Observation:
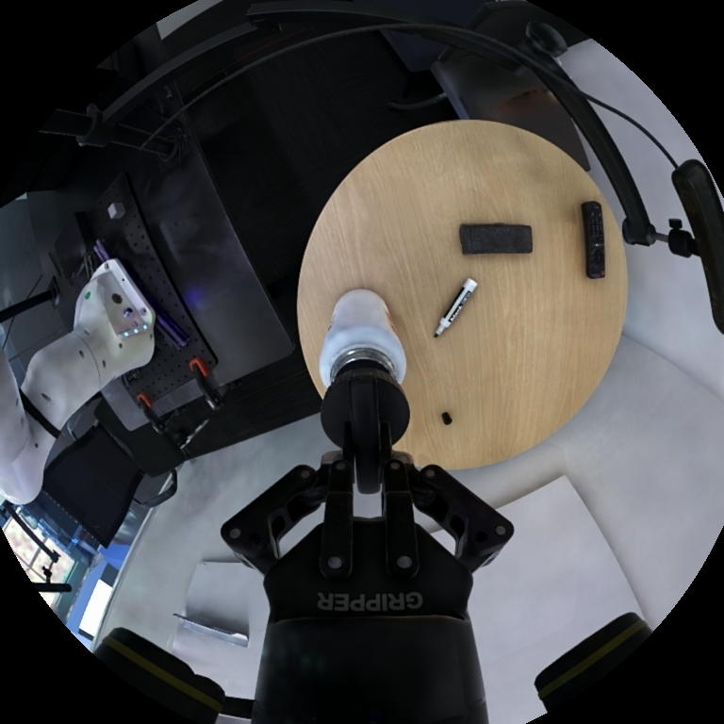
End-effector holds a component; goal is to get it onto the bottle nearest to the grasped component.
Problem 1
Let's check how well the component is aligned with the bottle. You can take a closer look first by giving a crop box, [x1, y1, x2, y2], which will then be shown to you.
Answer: [260, 300, 460, 500]
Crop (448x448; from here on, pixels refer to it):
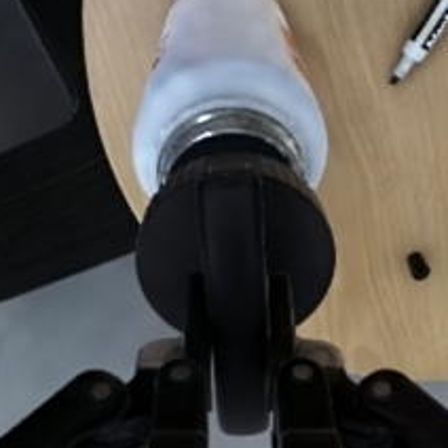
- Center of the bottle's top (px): (231, 193)
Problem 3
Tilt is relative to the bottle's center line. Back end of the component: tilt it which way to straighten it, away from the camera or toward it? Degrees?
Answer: Away from the camera, 9°
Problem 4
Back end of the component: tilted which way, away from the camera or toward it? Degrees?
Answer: Toward the camera, 9°
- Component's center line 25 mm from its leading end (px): (235, 271)
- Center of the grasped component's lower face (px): (234, 238)
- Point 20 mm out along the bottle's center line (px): (232, 220)
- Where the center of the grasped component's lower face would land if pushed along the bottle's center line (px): (232, 194)
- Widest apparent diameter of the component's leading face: 185 px
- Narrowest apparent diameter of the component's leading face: 164 px
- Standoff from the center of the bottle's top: 30.8 mm
